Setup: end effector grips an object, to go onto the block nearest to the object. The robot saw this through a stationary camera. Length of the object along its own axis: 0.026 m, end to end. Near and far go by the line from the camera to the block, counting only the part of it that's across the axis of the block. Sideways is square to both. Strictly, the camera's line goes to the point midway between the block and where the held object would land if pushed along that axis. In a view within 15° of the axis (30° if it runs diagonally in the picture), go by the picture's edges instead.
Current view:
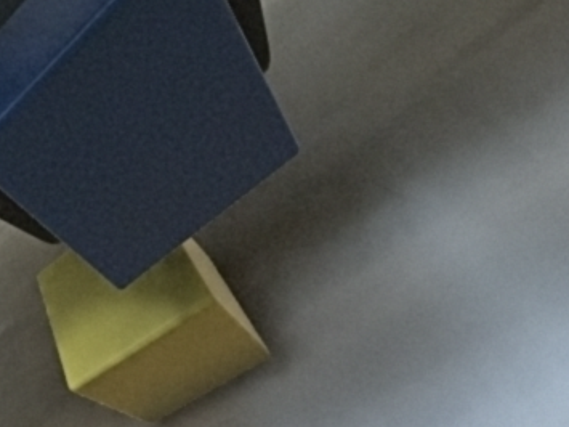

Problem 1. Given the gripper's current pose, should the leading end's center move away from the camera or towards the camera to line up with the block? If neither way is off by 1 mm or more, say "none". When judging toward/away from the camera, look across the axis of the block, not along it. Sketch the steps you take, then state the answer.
Leading end at [168, 181], block at [108, 284]
Gap along the axis ≈ 11.6 mm
Pushed straight on, it lands at [203, 224]
Its miss has a component of 27.1 px towards the camera
Scale that way ≈ 4.67 px/mm
Offset = 27.1 / 4.67 = 5.8 mm
=> Away
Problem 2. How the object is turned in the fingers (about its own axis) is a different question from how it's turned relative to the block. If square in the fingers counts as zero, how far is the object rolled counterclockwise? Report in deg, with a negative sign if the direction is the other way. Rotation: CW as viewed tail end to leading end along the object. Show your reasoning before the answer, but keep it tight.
Across its leading end, its midline runs from [97, 241] to [250, 113]
Square in the fingers, that would run from [96, 240] to [251, 114]
So it's rolled about 1° counterclockwise
=> 1
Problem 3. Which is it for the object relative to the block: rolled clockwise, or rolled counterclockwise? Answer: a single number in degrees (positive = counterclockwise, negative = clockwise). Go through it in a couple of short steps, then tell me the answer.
Across its leading end, its midline runs from [97, 241] to [250, 113]
Matched to the block, that would run from [95, 238] to [253, 115]
So it's rolled about 3° counterclockwise
=> 3
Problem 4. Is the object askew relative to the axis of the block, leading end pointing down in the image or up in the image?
Down
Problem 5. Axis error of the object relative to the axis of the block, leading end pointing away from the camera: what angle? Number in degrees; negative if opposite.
-8
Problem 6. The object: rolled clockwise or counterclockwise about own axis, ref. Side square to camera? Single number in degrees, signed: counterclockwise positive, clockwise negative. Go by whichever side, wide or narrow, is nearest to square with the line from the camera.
0
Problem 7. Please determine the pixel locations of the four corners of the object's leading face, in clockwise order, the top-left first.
[78, 201], [209, 84], [305, 152], [121, 295]
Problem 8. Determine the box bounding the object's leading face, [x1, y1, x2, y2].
[78, 84, 305, 295]
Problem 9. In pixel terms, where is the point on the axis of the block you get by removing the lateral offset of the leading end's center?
[66, 253]
